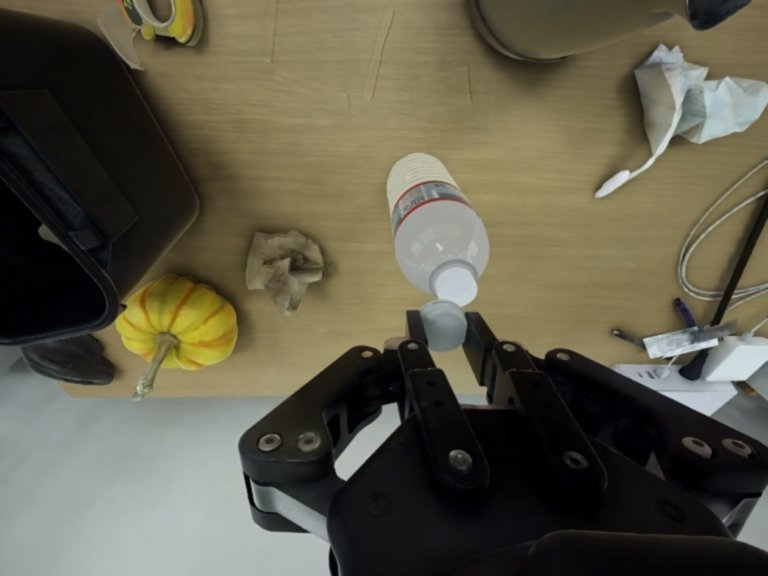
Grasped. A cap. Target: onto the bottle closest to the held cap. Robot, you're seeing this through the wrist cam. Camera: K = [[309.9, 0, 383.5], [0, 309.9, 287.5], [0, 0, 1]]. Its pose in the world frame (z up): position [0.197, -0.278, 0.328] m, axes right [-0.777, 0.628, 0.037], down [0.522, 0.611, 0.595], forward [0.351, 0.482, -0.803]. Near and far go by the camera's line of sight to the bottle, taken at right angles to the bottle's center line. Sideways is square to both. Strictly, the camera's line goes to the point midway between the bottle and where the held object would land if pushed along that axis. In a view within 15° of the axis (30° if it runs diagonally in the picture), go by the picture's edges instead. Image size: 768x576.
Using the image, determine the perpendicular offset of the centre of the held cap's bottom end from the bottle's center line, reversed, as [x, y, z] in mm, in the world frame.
[-16.2, -3.8, 0.0]
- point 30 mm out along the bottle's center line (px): [471, 330]
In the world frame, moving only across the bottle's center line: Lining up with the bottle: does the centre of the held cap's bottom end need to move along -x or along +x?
-x
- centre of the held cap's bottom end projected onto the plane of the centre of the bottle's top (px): [437, 311]
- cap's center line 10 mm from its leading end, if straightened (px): [443, 334]
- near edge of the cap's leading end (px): [432, 300]
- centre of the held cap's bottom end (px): [439, 321]
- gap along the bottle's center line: 8.8 mm
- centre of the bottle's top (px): [457, 292]
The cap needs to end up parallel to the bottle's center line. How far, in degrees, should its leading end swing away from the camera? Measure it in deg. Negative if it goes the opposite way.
-11
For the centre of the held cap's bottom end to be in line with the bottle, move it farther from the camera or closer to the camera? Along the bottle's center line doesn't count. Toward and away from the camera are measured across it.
closer
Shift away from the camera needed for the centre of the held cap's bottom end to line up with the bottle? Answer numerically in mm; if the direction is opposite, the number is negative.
-8.8
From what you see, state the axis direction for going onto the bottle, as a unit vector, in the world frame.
[0.00, 0.00, -1.00]
